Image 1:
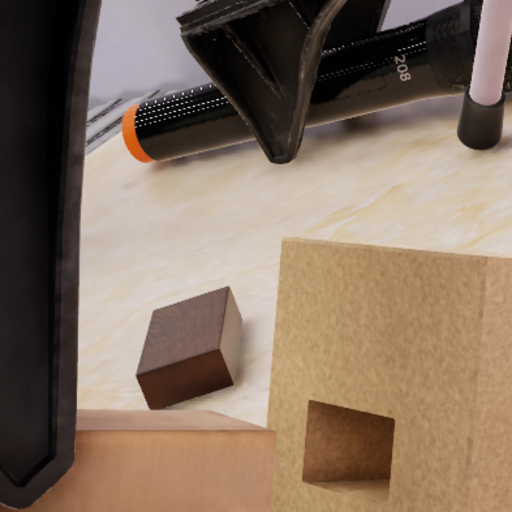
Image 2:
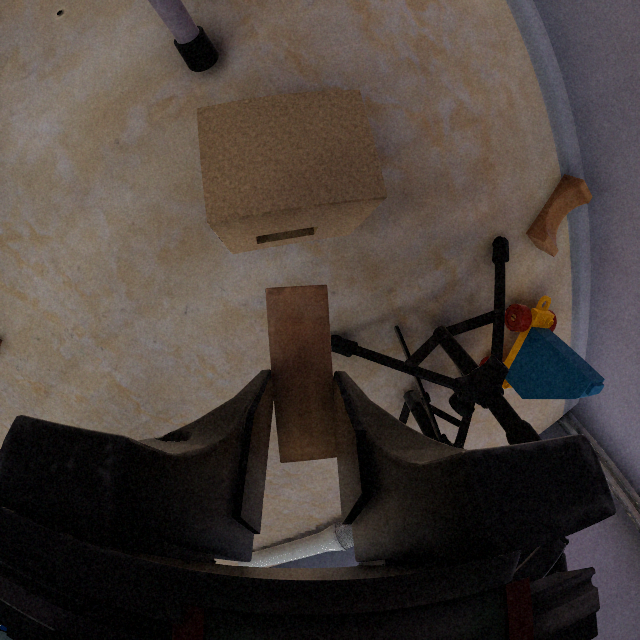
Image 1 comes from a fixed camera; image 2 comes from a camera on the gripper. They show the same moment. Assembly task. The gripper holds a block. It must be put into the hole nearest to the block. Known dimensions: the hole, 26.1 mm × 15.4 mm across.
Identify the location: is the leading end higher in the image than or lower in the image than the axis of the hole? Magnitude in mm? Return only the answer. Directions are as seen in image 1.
lower, 1.5 mm

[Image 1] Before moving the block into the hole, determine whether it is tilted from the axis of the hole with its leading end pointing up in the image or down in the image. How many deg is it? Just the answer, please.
down, 0.9°

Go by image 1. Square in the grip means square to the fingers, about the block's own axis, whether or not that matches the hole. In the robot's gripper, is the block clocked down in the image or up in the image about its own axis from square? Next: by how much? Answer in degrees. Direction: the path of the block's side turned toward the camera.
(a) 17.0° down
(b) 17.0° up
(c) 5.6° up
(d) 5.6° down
d

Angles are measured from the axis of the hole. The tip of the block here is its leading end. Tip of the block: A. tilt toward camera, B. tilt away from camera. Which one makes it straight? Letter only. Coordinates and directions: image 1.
B

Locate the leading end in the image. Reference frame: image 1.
(241, 462)

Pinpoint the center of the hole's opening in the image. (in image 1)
(346, 451)

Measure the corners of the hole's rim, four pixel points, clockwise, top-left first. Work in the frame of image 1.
(308, 399), (395, 418), (387, 507), (301, 482)

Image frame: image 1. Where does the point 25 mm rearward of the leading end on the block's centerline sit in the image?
(103, 464)

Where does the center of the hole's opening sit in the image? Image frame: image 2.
(286, 235)

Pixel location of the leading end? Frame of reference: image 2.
(295, 287)

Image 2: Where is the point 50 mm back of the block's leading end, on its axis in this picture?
(303, 401)

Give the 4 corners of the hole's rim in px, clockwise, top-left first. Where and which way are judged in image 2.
(255, 236), (318, 226), (314, 234), (257, 244)

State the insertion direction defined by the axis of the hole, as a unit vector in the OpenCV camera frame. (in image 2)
[-0.18, -0.98, -0.05]

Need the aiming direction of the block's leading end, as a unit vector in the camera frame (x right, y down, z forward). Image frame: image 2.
[-0.06, -1.00, -0.04]

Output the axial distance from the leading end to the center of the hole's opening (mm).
22.5 mm

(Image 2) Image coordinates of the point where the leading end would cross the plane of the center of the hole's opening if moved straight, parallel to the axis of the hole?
(286, 236)

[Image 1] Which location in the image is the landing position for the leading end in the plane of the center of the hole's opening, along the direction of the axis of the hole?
(346, 460)
